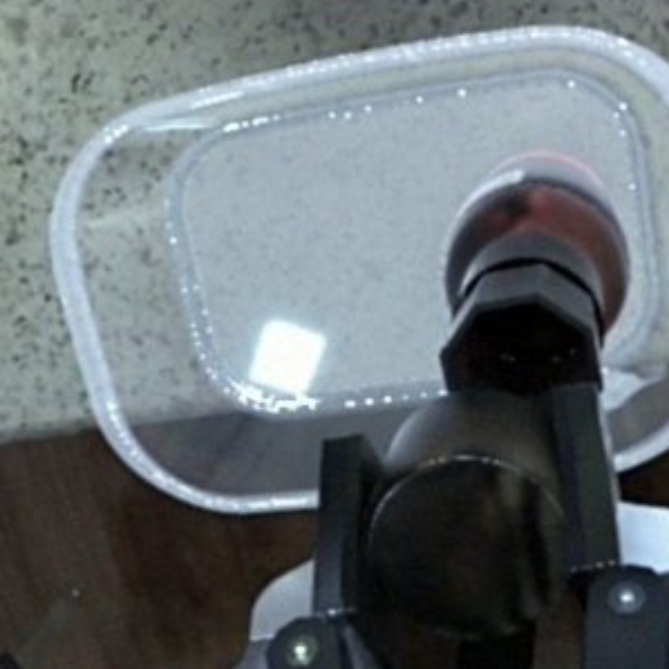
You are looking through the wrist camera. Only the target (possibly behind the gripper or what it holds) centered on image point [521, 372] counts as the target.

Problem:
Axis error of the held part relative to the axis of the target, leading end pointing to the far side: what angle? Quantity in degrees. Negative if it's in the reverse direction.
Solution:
-1
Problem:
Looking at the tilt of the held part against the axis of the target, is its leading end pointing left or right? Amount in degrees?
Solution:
1 degree left
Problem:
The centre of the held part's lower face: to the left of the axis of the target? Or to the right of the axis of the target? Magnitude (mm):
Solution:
3.3 mm left
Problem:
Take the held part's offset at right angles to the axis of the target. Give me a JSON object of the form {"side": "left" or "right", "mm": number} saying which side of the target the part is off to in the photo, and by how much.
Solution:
{"side": "left", "mm": 3.3}
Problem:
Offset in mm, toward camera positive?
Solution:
-19.1 mm
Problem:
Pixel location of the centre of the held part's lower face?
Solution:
(482, 478)
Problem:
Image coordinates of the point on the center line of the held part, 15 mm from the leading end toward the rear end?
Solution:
(475, 520)
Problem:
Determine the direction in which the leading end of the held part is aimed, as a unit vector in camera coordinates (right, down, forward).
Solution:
[0.06, -0.46, 0.89]
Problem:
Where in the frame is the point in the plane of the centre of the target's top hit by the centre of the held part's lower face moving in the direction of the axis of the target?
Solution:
(484, 467)
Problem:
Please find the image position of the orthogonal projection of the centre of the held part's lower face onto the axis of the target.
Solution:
(520, 381)
